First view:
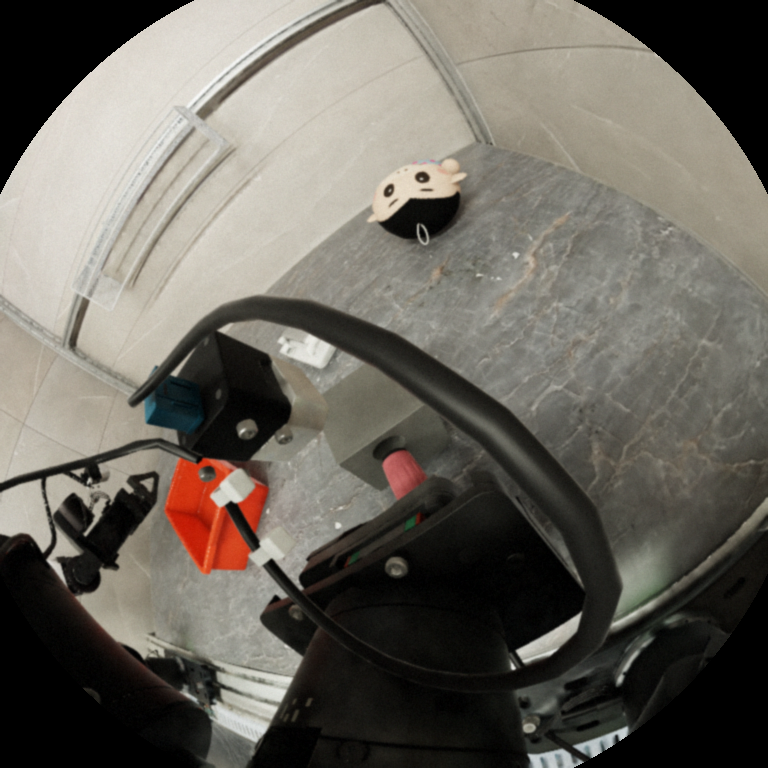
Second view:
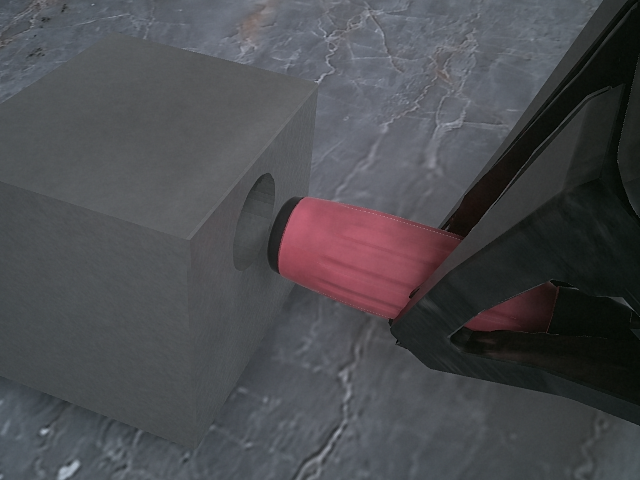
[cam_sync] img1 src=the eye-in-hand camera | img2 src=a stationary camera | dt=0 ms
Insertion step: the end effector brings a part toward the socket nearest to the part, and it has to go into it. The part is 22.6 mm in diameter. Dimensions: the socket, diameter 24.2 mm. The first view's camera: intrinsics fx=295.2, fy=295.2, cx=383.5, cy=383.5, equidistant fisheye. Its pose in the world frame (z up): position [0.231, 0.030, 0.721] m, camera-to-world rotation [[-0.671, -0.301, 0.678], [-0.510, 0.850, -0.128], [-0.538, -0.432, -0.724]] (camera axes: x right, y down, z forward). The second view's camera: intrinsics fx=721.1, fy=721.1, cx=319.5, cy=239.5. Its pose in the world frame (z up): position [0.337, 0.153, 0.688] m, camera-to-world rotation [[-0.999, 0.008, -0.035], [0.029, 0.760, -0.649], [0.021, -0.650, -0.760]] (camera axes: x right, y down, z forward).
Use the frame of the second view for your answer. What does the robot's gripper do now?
It's lined up and straight, so guide it straight in.
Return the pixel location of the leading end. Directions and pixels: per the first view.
x=393, y=454
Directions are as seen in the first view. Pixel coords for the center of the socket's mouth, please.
x=389, y=448
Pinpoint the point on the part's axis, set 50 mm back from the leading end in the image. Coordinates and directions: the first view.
x=429, y=518
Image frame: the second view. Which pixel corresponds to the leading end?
x=277, y=231
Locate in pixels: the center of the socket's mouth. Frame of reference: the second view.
x=255, y=222
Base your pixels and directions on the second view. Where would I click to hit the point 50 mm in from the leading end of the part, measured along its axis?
x=487, y=298
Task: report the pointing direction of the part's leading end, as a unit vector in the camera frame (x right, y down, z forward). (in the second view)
[-0.93, -0.29, 0.24]
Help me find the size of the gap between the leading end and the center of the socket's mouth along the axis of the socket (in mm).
6 mm
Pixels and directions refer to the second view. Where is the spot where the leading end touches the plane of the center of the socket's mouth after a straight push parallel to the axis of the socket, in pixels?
x=254, y=224
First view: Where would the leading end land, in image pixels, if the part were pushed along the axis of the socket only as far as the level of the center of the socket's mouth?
x=389, y=448
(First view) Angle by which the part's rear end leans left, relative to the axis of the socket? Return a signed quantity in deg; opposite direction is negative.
2
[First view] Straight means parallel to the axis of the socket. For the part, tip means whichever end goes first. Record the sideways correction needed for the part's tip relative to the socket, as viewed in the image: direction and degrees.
Left, 2°
